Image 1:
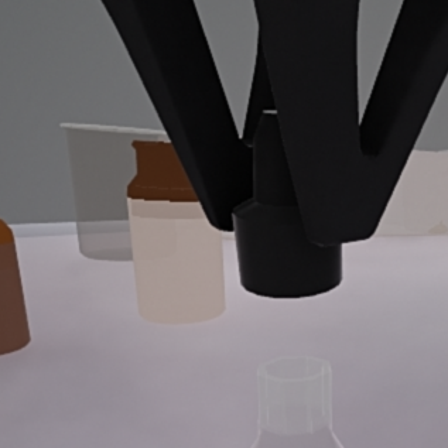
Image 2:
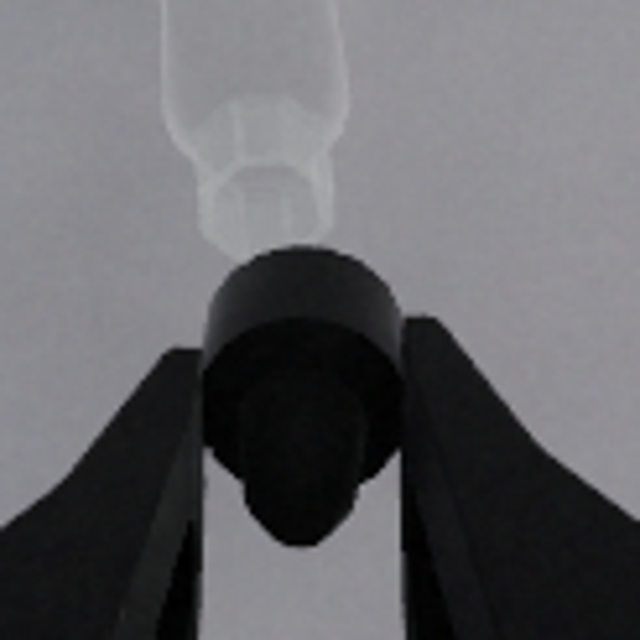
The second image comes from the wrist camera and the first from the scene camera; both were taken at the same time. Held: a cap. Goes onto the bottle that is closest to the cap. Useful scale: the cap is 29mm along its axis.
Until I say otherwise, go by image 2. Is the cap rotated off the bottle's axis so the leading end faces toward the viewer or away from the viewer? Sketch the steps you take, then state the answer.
If it were straight, the cap would be seen about 39° from end-on
It's seen about 30° from end-on
Its tail end leans 39 - 30 = 9° toward the viewer, so its leading end points away from the viewer
Answer: away
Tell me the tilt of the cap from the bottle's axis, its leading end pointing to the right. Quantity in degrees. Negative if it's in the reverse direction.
3
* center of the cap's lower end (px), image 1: (292, 279)
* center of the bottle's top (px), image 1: (294, 367)
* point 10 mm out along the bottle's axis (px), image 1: (293, 316)
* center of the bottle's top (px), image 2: (267, 209)
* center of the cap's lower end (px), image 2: (304, 333)
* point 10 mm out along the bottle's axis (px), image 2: (273, 271)
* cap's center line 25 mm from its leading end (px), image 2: (303, 490)
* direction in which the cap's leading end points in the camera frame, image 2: [0.04, -0.39, 0.92]
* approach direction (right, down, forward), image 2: [-0.03, -0.52, 0.85]
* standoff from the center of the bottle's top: 16.3 mm
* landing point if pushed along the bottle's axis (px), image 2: (292, 228)
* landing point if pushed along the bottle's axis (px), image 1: (294, 360)
